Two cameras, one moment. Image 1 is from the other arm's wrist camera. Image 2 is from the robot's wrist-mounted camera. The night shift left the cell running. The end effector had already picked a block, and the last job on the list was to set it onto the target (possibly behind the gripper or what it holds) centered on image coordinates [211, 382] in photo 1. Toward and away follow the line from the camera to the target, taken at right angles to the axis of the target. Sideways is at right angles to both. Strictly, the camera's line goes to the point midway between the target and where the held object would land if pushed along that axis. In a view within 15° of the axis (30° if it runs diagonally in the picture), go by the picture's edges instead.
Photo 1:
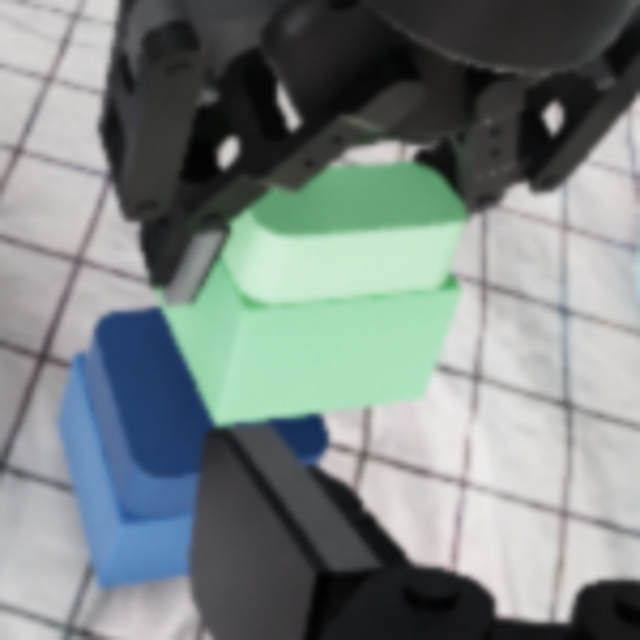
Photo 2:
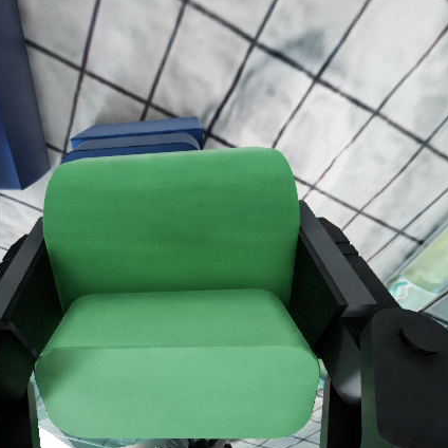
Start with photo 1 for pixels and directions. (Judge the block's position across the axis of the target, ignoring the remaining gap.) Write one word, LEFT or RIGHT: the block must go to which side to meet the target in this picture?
LEFT
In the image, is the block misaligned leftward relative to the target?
No
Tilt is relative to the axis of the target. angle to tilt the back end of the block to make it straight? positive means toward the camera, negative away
+10°
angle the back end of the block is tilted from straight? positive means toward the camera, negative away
-10°
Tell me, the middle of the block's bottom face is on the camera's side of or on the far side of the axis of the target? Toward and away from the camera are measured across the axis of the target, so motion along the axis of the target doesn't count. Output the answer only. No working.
Far side
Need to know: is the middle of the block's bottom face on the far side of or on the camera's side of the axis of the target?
Far side
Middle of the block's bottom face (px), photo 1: [282, 336]
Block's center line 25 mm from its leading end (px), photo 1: [301, 264]
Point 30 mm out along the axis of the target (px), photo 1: [235, 315]
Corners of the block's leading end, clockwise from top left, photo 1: [145, 275], [336, 260], [424, 399], [214, 426]
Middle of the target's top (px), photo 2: [137, 213]
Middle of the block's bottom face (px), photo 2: [172, 235]
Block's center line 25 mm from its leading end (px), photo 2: [171, 264]
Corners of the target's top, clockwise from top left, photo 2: [55, 151], [203, 140], [203, 263], [89, 267]
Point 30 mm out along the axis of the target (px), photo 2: [126, 250]
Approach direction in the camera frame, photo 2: [0.06, -0.54, 0.84]
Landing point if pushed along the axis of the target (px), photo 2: [173, 213]
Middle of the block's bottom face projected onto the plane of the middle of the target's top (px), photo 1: [264, 378]
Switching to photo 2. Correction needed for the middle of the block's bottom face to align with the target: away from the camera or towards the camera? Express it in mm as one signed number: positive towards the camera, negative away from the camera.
-3.3
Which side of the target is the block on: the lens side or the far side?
the lens side
